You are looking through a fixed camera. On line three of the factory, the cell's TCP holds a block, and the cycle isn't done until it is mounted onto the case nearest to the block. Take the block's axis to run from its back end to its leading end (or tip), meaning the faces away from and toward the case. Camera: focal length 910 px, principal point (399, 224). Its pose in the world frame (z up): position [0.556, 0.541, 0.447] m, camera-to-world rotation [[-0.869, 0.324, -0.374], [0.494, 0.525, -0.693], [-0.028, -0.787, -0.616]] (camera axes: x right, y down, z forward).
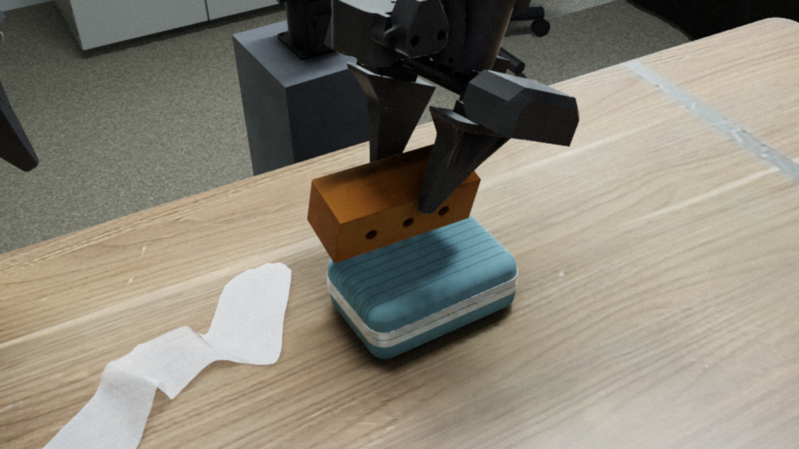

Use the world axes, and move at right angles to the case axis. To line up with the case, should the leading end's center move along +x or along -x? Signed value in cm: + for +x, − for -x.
-1.50
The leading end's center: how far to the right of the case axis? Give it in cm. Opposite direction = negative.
-2.12
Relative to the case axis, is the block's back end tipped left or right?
right
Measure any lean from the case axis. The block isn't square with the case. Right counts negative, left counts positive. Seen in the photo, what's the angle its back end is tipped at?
-10°
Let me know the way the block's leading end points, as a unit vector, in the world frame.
[0.06, -0.25, -0.97]
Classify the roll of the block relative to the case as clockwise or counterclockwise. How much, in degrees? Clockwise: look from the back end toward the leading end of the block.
0°
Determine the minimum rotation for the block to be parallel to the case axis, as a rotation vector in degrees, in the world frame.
[15, 4, 0]
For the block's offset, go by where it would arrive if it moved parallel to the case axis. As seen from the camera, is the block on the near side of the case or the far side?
far
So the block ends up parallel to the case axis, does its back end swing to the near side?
no
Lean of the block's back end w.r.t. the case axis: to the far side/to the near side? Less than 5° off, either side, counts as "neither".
near side
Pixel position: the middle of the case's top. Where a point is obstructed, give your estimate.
(421, 257)
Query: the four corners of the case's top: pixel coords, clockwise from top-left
(329, 255), (460, 206), (515, 259), (377, 315)
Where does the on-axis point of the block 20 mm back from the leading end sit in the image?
(393, 199)
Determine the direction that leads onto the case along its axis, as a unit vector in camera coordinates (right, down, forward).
[0.03, 0.79, 0.62]
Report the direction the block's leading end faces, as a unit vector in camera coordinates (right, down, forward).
[-0.15, 0.65, 0.75]
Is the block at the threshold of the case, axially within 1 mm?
no
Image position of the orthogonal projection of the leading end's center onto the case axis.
(421, 224)
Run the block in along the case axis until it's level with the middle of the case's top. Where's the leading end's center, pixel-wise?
(390, 251)
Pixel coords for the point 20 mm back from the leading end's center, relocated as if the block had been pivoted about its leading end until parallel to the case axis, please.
(388, 195)
